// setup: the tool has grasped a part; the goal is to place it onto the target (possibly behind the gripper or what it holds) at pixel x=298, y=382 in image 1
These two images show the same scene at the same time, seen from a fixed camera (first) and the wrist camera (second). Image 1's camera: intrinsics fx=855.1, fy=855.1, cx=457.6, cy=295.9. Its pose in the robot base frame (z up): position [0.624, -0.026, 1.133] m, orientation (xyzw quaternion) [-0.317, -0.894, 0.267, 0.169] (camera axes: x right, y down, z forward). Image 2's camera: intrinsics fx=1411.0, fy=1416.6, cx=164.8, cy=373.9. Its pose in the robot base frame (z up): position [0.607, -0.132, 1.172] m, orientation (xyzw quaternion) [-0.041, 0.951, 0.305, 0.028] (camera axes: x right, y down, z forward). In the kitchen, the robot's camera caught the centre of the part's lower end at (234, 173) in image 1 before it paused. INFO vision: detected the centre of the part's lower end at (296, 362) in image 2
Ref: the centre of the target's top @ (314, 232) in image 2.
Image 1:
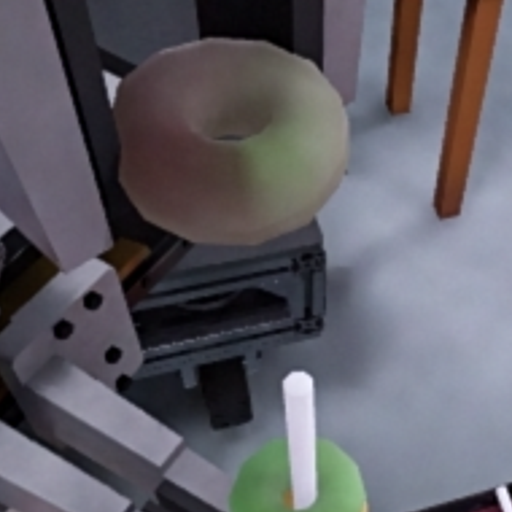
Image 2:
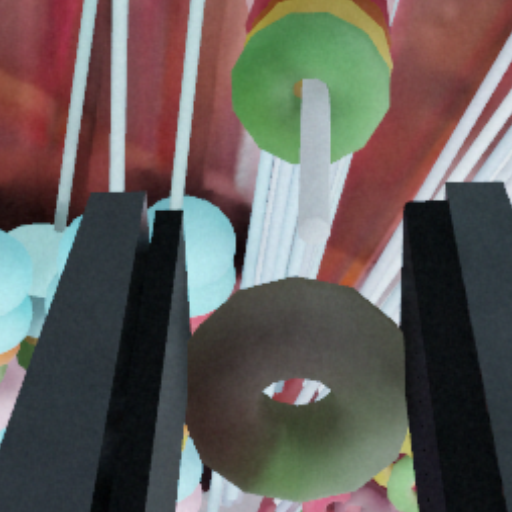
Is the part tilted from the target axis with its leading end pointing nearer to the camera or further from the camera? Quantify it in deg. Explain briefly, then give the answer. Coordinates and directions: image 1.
If it were straight, the part would be seen about 44° from end-on
It's seen about 44° from end-on
Its tail end leans 44 - 44 = 0°
Answer: 0°
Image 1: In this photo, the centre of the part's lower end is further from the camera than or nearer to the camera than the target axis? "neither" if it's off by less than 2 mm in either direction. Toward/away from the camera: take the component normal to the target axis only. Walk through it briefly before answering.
Image 1: leading end at (234, 173), target at (298, 382)
Image 2: leading end at (296, 362), target at (314, 232)
Let g be the gap along the axis, d the offset away from image 1's camera, and s the offset to the right in image 1
s ≈ -4.4 mm
In image 1 it looks 17.0 mm out along the axis: 0.5 g + 0.86 d + 0.04 s = 17.0
In image 2 it looks 10.0 mm out along the axis: 0.49 g - 0.68 d + 0.55 s = 10.0
Solving: g = 29.4 mm, d = 2.9 mm
Answer: further
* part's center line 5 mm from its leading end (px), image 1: (230, 127)
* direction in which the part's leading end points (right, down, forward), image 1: [-0.14, 0.59, 0.80]
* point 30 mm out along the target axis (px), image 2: (317, 421)
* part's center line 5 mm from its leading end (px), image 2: (297, 401)
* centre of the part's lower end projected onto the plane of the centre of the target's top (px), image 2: (297, 185)
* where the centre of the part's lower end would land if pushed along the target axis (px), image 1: (255, 362)
